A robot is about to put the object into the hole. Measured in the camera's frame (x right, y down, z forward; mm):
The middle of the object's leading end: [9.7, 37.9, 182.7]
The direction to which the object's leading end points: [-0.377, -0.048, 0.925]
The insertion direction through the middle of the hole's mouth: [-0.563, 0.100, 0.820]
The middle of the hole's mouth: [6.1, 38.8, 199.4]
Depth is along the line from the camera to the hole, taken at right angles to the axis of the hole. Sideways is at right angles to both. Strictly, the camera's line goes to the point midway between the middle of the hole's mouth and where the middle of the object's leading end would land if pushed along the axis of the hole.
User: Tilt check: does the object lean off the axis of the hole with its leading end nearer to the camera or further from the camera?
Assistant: Further
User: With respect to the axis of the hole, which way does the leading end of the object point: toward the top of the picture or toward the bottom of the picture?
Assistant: Up
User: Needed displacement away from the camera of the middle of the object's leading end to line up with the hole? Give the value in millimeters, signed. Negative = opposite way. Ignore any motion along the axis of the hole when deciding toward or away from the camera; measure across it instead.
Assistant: 6.2
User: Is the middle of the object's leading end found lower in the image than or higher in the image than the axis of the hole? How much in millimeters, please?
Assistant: Lower, 2.0 mm
